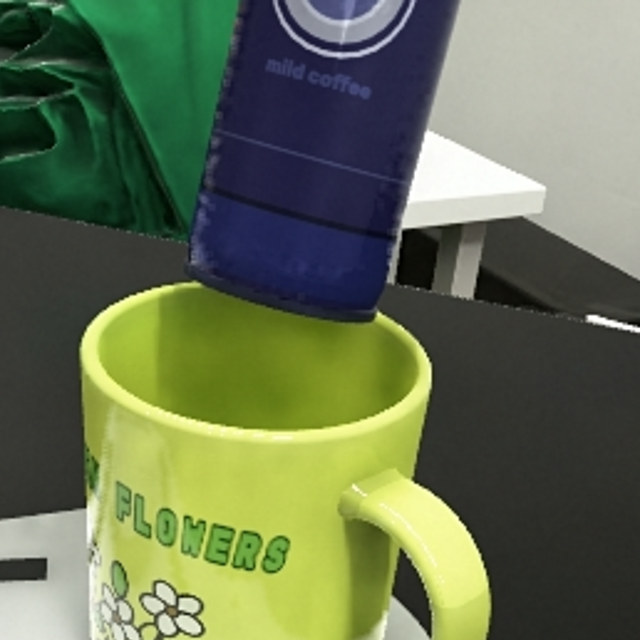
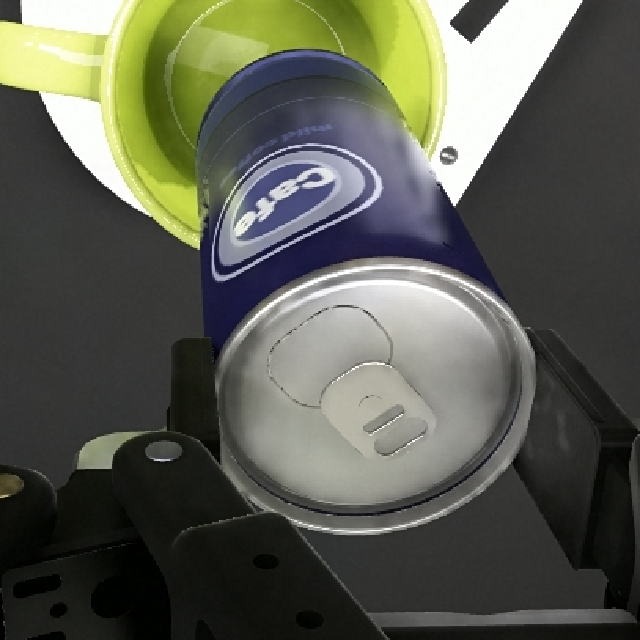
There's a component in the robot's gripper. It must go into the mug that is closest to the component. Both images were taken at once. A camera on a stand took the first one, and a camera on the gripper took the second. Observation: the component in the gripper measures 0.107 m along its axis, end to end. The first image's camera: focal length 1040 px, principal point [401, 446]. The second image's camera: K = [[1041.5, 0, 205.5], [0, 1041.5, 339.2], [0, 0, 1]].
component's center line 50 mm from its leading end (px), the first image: [328, 94]
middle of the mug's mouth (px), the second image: [273, 95]

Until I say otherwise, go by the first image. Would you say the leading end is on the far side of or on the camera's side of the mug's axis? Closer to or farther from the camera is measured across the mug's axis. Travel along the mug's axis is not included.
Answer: far side

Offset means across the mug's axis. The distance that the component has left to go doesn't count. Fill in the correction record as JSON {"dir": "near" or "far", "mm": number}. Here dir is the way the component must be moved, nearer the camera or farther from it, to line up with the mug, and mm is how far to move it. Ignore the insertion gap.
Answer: {"dir": "near", "mm": 13.8}
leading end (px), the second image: [299, 151]
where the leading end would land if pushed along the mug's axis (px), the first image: [277, 324]

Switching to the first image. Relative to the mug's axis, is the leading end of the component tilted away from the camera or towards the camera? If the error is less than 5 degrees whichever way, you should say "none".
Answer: towards

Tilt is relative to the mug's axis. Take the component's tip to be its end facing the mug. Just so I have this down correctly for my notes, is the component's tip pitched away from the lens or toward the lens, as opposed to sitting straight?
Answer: Toward
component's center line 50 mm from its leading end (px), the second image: [326, 245]
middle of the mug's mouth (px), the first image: [261, 347]
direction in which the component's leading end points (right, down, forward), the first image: [-0.26, 0.93, 0.26]
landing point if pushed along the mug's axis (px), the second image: [297, 148]
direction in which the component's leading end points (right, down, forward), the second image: [-0.03, -0.53, 0.85]

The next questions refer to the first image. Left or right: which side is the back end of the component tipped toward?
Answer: Right

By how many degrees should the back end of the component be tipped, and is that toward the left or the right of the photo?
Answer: 9°, toward the left.
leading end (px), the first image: [280, 294]
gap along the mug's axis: 8.6 mm
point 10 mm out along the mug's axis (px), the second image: [275, 96]

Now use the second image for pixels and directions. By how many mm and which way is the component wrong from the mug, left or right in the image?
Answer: 6.2 mm right

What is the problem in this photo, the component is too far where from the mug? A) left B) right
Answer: B
